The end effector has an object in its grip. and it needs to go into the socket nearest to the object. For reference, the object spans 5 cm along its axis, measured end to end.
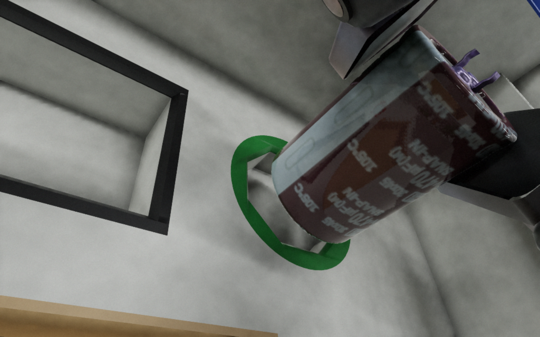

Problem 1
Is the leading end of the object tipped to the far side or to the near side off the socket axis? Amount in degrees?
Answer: 1° to the near side

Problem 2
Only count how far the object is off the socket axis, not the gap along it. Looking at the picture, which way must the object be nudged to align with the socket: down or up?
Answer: Up

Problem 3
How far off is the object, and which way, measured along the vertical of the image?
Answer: 2.6 mm toward the bottom

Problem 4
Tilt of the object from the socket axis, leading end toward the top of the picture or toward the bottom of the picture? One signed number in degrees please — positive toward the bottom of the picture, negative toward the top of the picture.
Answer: 0
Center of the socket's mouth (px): (295, 196)
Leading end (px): (312, 195)
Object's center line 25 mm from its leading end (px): (383, 141)
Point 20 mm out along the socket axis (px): (346, 156)
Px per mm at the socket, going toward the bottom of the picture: 3.5
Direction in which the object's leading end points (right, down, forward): [-0.60, 0.55, 0.57]
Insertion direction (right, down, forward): [-0.60, 0.55, 0.59]
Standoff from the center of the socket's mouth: 4.9 mm
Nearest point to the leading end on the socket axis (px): (307, 187)
